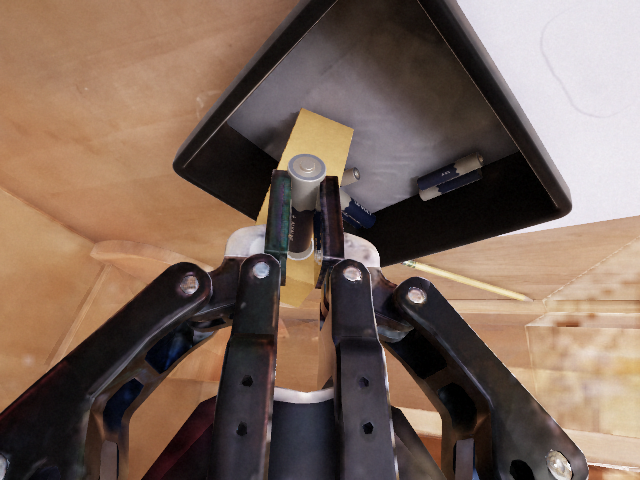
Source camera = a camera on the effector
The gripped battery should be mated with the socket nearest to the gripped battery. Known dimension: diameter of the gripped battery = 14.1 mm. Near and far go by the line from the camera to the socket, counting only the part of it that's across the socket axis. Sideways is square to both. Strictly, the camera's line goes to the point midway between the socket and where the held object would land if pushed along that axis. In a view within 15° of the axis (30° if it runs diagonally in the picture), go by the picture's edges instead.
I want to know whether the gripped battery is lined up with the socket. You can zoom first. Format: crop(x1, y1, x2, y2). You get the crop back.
crop(250, 160, 370, 280)
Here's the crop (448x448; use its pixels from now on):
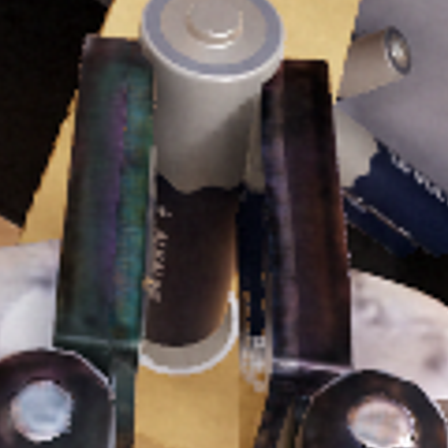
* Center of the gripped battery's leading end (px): (172, 302)
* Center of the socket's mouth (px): (172, 311)
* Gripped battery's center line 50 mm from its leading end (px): (214, 18)
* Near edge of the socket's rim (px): (147, 361)
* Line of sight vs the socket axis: 30°
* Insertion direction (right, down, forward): [-0.29, 0.46, 0.84]
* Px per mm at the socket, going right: 7.7
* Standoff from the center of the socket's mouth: 2.4 mm
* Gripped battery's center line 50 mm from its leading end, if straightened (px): (293, 60)
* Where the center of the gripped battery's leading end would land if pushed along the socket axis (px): (168, 310)

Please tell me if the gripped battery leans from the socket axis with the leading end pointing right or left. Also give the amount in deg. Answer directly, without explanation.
Right, 10°

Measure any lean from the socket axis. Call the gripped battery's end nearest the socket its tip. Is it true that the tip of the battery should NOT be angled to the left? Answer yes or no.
no
